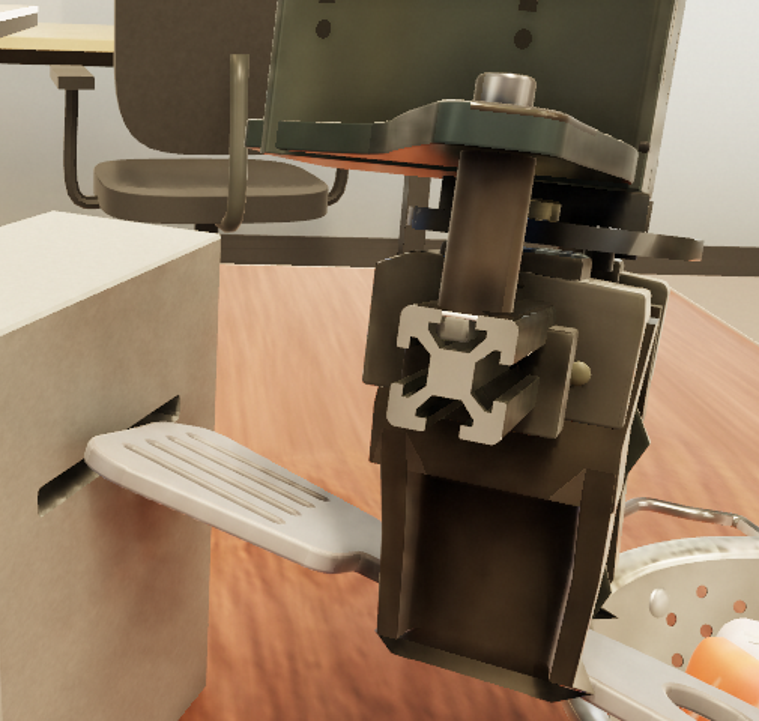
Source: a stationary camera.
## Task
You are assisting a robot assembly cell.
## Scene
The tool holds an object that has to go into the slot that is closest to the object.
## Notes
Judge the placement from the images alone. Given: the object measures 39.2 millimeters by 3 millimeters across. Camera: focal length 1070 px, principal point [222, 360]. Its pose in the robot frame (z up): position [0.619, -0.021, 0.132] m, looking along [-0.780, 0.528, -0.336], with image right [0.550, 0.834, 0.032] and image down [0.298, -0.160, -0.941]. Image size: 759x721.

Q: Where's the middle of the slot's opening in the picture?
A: [116, 449]
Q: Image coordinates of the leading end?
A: [126, 433]
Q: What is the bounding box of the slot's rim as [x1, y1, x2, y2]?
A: [37, 393, 180, 519]
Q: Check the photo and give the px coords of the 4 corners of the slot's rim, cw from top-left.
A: [37, 489], [180, 393], [179, 418], [38, 519]
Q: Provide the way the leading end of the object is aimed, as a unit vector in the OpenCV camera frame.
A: [-0.85, -0.38, 0.35]
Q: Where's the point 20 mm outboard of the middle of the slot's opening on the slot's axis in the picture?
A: [237, 478]
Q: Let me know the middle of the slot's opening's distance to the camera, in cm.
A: 16.2 cm
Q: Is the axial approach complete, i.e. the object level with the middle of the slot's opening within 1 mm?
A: Yes
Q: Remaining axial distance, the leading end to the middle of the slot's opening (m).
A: 0.0006 m
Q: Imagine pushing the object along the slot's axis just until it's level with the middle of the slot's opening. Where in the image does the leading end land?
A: [122, 432]
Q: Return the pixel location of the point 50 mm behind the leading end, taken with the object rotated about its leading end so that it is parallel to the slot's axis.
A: [453, 509]
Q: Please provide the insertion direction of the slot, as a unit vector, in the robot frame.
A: [-0.86, -0.51, 0.00]
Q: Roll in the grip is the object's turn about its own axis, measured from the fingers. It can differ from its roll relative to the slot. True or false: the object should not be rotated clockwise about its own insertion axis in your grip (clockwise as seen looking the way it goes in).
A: True
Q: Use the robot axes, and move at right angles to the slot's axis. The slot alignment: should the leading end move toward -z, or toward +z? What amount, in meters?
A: -z, 0.0022 m
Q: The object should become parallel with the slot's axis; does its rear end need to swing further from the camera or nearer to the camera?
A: Nearer
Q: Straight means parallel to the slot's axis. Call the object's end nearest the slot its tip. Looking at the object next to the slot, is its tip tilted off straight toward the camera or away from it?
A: Its tip is tilted off toward the camera.
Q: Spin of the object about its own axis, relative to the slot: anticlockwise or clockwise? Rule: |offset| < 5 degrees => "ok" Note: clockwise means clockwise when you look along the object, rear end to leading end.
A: Clockwise
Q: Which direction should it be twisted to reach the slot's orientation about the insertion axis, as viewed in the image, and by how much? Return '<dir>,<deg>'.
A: counterclockwise,17
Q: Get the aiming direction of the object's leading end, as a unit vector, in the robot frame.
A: [-0.86, -0.46, 0.22]
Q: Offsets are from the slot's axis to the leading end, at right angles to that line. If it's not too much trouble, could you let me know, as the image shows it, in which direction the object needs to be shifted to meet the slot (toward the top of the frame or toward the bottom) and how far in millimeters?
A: Toward the bottom of the frame, 2.8 mm
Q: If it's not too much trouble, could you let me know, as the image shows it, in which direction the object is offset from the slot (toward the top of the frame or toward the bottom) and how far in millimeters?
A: Toward the top of the frame, 2.8 mm
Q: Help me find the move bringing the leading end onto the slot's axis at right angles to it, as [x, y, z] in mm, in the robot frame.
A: [1.0, -1.6, -2.2]
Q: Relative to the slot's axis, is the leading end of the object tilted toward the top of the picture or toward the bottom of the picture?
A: Up
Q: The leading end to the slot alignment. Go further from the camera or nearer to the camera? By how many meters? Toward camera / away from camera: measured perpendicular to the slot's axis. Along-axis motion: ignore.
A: Nearer, 0.0007 m
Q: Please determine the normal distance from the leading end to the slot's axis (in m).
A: 0.0029 m
